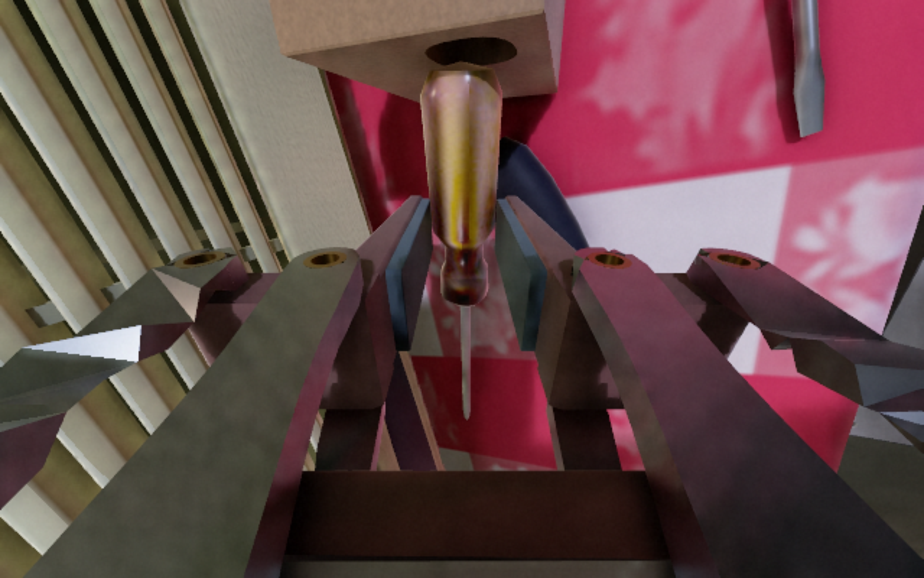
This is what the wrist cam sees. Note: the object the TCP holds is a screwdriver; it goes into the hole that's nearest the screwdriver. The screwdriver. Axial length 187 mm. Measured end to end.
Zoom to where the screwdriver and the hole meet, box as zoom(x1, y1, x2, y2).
zoom(270, 0, 680, 410)
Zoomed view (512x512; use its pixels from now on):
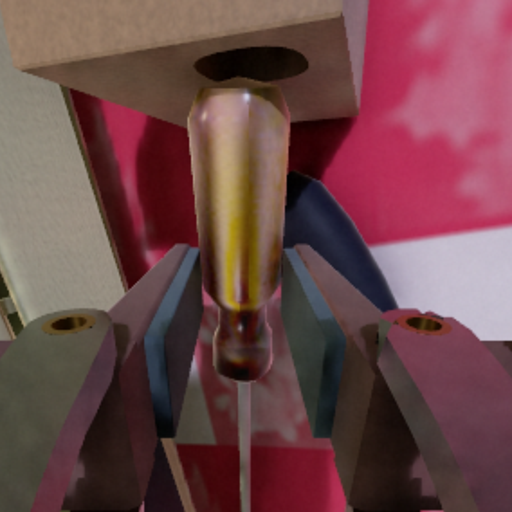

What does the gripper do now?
Swing the screwdriver's rear end 13.4 degrees closer to the camera, pivoting on its leading end. Move the screwdriver 2.9 mm right and 1.6 mm closer to the camera. Then guide it straight in.
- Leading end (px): (239, 76)
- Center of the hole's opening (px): (252, 67)
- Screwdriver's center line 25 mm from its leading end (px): (240, 197)
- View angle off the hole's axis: 75.6 degrees
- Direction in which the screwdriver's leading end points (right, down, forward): [-0.02, -0.79, -0.61]
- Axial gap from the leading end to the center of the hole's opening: 1.1 mm
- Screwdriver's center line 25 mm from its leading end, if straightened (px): (241, 200)
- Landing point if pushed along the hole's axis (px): (238, 70)
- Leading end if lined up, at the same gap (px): (252, 74)
